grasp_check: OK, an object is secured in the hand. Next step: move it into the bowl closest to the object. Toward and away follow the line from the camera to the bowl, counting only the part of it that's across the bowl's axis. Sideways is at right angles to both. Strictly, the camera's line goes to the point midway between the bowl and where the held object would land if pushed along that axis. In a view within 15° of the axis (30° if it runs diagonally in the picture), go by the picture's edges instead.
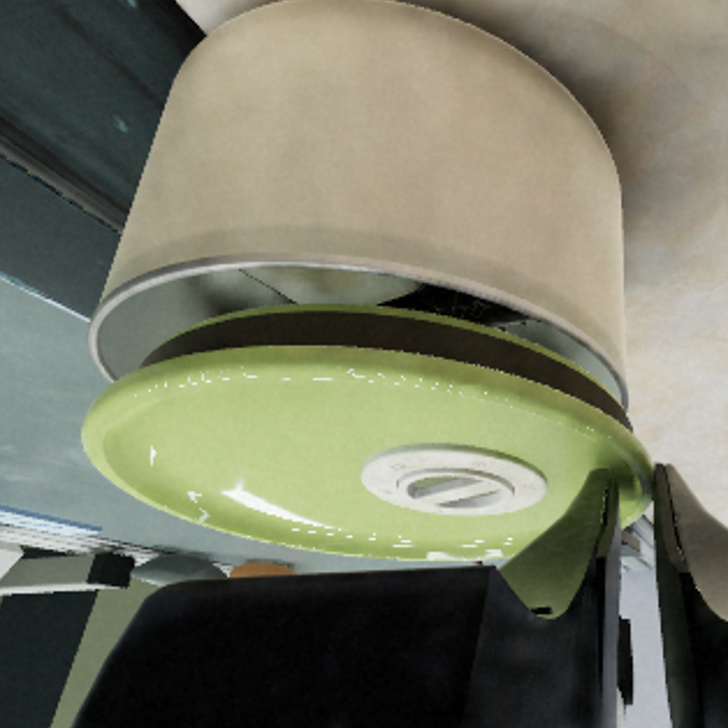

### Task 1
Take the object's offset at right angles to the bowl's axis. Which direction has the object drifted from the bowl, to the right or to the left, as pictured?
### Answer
It has drifted to the right.
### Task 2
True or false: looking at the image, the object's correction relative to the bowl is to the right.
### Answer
False
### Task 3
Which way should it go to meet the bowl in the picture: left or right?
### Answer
Left
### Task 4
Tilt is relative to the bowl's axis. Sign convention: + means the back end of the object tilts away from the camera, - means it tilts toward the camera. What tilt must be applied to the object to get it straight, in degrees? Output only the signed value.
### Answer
+4
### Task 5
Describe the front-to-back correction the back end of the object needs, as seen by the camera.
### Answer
Leaning away from the camera
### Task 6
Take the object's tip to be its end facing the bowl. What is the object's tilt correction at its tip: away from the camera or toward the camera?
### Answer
The tip needs 4° toward the camera.
